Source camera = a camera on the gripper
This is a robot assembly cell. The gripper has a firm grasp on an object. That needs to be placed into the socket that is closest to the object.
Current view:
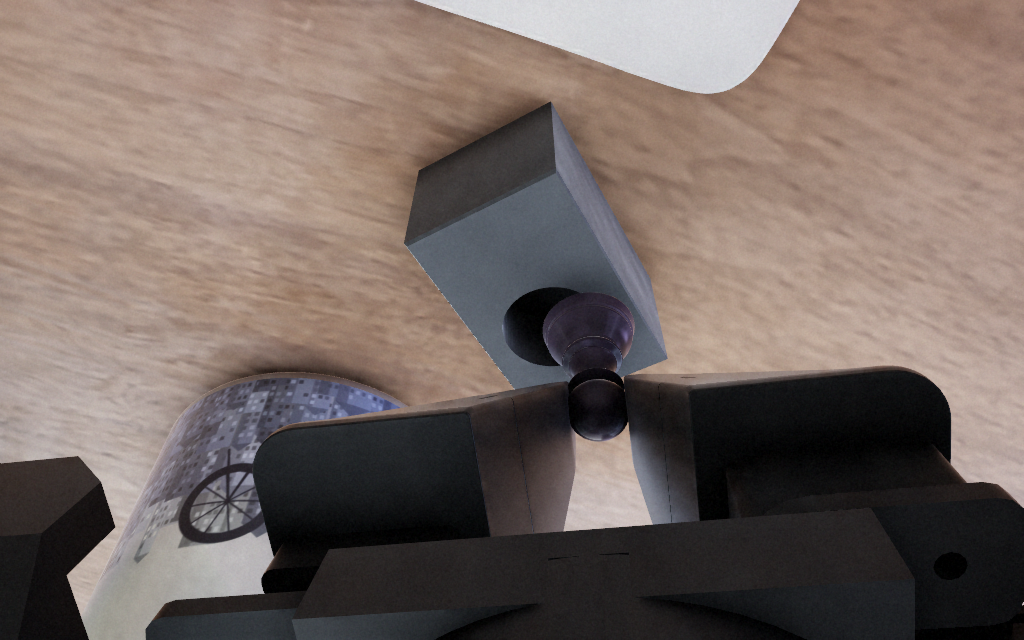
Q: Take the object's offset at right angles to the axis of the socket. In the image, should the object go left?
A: Yes
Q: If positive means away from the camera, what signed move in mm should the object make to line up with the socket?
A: +4.7 mm
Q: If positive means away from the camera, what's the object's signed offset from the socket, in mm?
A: -4.7 mm
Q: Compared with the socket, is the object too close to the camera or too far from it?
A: Too close
